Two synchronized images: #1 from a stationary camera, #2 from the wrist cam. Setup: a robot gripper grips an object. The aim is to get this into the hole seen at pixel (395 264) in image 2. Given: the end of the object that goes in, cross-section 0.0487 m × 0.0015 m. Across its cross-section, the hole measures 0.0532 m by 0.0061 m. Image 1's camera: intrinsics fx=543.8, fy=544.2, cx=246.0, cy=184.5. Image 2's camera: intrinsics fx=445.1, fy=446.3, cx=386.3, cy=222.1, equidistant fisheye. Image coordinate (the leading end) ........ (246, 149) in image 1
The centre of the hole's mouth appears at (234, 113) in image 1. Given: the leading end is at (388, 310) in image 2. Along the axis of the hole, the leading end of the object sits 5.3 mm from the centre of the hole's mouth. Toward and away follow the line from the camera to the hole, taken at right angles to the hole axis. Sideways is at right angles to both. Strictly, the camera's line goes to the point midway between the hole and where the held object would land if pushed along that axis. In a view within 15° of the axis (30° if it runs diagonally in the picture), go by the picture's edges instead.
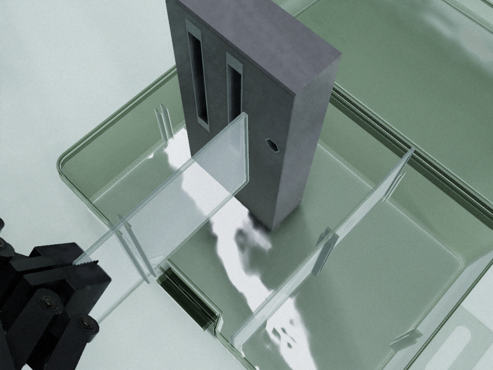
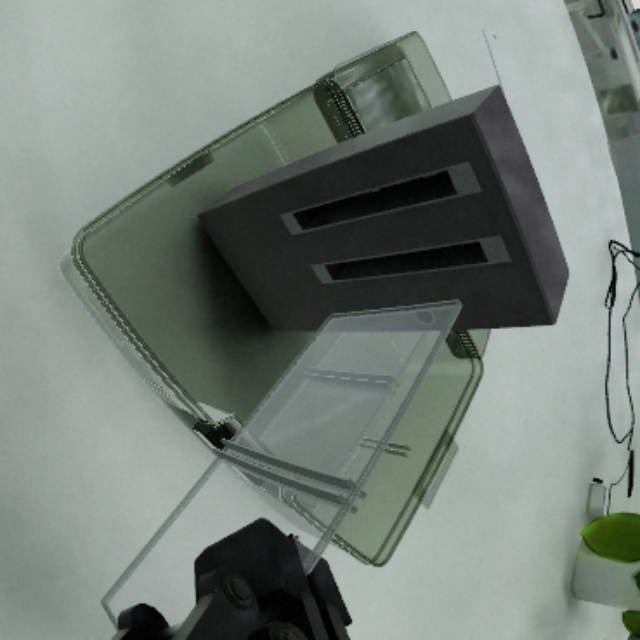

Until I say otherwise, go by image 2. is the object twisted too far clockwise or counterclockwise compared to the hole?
counterclockwise
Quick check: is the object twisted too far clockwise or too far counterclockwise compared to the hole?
counterclockwise
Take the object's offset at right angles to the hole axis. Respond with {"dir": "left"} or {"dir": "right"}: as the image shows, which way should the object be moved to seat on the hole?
{"dir": "left"}
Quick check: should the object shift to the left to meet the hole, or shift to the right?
It should shift to the left.
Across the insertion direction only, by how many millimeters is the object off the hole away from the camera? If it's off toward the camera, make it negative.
+12 mm
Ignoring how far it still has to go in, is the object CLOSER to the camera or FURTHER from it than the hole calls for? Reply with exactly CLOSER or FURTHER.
FURTHER
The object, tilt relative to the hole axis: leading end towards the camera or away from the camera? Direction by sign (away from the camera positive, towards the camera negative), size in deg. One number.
-0.1
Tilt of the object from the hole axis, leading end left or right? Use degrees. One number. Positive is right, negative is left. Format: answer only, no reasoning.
-1.1
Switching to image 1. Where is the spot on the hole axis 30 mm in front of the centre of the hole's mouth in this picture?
(174, 165)
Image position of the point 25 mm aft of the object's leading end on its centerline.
(198, 194)
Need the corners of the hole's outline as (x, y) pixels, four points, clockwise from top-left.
(227, 63), (241, 74), (240, 152), (229, 143)
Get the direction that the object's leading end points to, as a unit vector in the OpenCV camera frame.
[0.69, -0.65, 0.32]
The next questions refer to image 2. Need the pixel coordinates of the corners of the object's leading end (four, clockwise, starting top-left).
(330, 314), (461, 299), (463, 303), (332, 317)
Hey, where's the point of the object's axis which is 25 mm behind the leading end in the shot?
(343, 376)
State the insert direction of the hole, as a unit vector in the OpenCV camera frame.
[0.46, -0.53, 0.71]
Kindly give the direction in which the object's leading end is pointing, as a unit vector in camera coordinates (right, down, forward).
[0.45, -0.54, 0.71]
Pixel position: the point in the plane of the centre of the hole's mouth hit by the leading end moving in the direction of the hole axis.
(397, 298)
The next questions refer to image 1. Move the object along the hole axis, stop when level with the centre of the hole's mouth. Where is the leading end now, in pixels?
(256, 141)
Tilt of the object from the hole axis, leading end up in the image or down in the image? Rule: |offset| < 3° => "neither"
neither
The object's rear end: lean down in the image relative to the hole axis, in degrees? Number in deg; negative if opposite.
0.6
